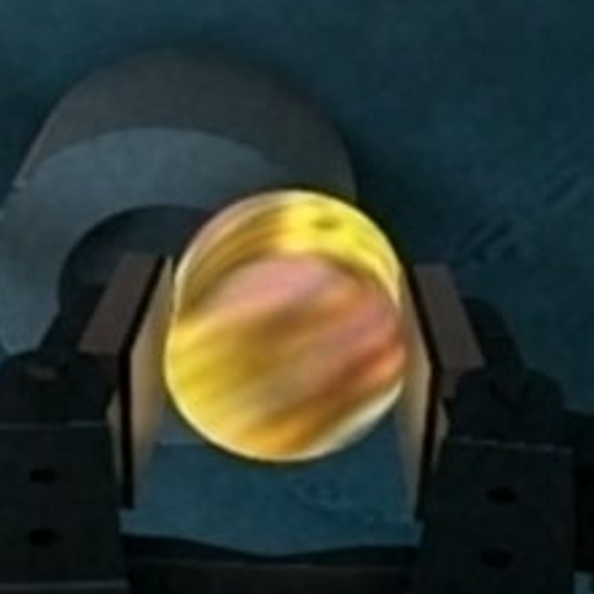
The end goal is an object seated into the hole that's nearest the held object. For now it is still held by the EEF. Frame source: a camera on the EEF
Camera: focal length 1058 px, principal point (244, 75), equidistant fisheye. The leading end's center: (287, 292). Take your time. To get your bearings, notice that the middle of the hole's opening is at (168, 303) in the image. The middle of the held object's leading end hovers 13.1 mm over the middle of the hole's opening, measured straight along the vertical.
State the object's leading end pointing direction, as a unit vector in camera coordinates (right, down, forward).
[0.07, -0.29, 0.96]

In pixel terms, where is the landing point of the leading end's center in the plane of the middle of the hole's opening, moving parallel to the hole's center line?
(288, 248)

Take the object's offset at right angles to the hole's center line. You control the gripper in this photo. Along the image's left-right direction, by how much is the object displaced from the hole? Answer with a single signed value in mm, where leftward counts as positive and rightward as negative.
-18.8 mm

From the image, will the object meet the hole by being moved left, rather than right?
Yes

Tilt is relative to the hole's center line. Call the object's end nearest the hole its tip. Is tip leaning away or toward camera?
away

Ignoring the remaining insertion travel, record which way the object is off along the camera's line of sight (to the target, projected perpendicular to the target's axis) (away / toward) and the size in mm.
Toward, 14.2 mm

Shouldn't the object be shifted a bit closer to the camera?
No

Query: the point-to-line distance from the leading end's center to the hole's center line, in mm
23.6
